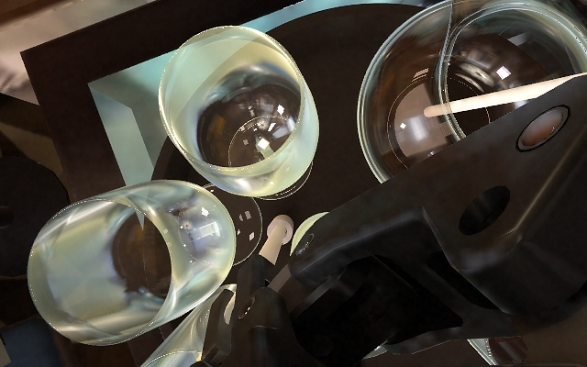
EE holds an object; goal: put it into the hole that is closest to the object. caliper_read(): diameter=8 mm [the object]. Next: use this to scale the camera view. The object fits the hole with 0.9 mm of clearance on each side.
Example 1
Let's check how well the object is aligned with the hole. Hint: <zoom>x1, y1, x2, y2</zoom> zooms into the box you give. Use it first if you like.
<zoom>230, 180, 330, 280</zoom>
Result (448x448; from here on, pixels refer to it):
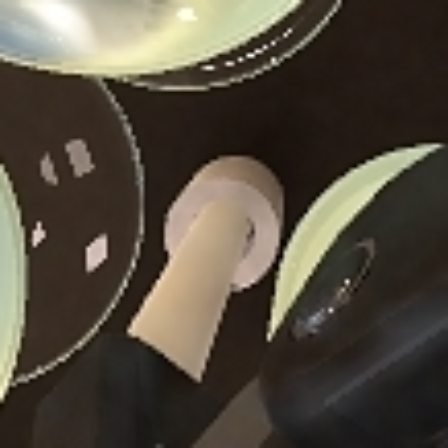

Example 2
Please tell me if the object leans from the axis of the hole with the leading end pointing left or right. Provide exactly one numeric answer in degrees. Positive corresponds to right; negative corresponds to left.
+1

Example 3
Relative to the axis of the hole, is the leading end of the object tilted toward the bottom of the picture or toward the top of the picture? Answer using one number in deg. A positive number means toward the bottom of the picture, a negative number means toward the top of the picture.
-1

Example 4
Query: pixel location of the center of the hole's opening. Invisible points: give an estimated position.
(222, 234)

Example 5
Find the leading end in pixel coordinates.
(223, 226)

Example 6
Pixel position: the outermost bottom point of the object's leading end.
(223, 253)

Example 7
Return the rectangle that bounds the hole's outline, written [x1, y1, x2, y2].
[189, 202, 254, 267]

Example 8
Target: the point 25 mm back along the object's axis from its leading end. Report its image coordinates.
(214, 244)

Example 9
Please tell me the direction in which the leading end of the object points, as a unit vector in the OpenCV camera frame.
[0.02, -0.01, 1.00]

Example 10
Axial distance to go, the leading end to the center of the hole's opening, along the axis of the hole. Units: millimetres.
Can't tell exactly when looking along the axis: roughly 0 to 15 mm. A look from the side would help.

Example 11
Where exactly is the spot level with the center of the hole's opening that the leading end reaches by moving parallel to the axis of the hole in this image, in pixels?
(224, 223)

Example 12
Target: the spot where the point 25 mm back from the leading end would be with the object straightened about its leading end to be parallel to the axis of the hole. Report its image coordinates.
(216, 241)

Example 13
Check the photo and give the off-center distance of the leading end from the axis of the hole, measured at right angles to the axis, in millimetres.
2
